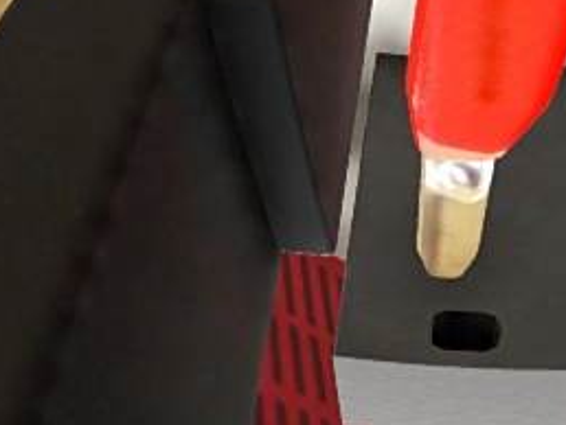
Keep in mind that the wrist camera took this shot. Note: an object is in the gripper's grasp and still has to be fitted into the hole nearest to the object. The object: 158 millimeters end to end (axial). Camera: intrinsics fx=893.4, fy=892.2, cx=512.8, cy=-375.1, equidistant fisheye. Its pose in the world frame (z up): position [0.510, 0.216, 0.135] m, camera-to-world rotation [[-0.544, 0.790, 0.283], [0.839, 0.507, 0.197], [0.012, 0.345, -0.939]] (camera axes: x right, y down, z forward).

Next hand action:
Swing the object's rear end 5° away from the camera, pivoting on its leading end. Shift the object 0.4 cm right and 0.4 cm towards the camera. Then push it straight in.
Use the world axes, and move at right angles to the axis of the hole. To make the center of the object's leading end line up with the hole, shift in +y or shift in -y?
+y
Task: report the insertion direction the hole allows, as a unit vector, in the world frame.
[0.89, 0.46, 0.00]
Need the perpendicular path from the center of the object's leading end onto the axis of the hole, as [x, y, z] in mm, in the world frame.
[-1.9, 3.7, 4.1]
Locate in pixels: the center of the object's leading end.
(445, 267)
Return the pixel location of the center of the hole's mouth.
(464, 331)
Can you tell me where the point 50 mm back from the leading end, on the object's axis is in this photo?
(457, 99)
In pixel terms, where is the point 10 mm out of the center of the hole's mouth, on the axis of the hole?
(468, 307)
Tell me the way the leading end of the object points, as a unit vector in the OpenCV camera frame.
[-0.08, 0.90, 0.42]
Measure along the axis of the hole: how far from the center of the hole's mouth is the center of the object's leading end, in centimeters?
1.7 cm
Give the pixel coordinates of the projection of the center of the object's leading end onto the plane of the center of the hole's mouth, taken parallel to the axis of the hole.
(440, 309)
